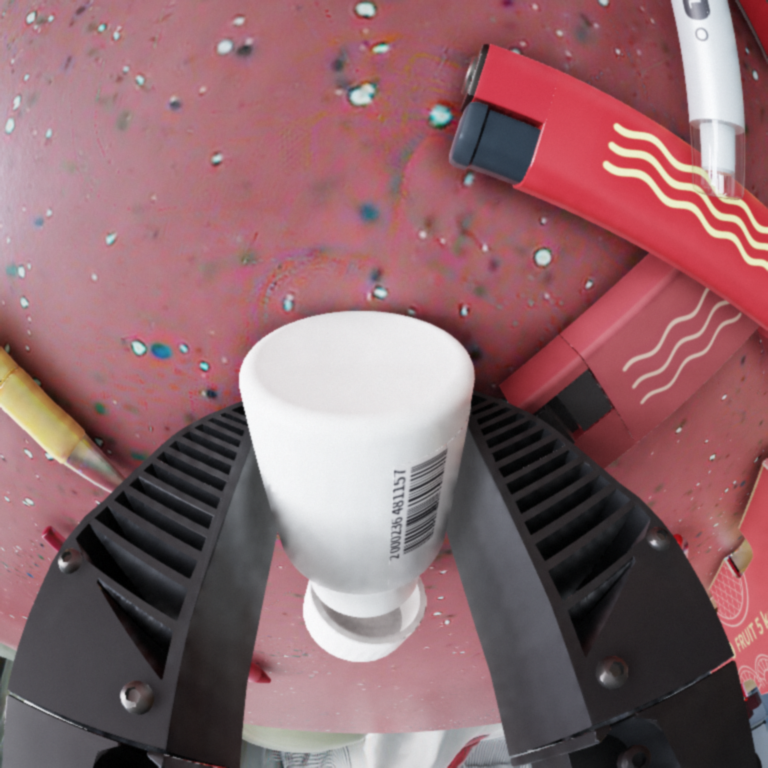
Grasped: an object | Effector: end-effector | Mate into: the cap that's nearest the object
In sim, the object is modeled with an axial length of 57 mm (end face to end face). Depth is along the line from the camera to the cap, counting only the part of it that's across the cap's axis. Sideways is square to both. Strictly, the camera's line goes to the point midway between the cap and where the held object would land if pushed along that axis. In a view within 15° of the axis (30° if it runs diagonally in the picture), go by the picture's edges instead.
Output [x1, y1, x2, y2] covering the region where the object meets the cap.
[250, 280, 680, 710]
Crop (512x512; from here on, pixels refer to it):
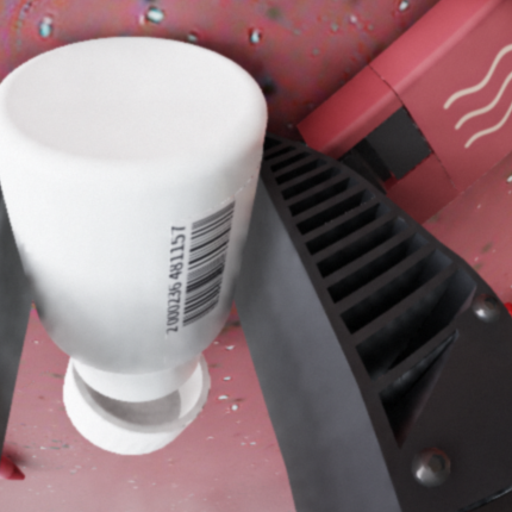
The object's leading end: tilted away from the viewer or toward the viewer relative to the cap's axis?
away
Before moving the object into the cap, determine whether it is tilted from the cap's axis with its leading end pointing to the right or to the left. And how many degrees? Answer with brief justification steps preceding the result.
Leading end at (135, 343)
50 mm back along its center line: (127, 136)
If it were straight, that would be at (229, 142)
The difference has a component of 91.0 px to the left
At about 7.68 px/mm, that's 91.0 / 7.68 = 11.8 mm
Its back end leans asin(11.8 / 50) = 14° that way, so its leading end points to the right
So: right, 14°
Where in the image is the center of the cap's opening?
(142, 369)
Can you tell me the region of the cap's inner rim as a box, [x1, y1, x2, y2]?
[80, 318, 202, 426]
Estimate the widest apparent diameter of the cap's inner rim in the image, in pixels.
125 px
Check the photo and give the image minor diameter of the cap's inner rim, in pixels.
103 px
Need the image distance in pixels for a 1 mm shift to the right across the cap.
4.8
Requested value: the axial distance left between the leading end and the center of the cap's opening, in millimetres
6.9 mm
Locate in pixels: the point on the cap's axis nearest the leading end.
(151, 353)
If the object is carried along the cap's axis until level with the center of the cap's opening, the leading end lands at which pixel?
(127, 359)
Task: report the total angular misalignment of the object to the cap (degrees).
16°
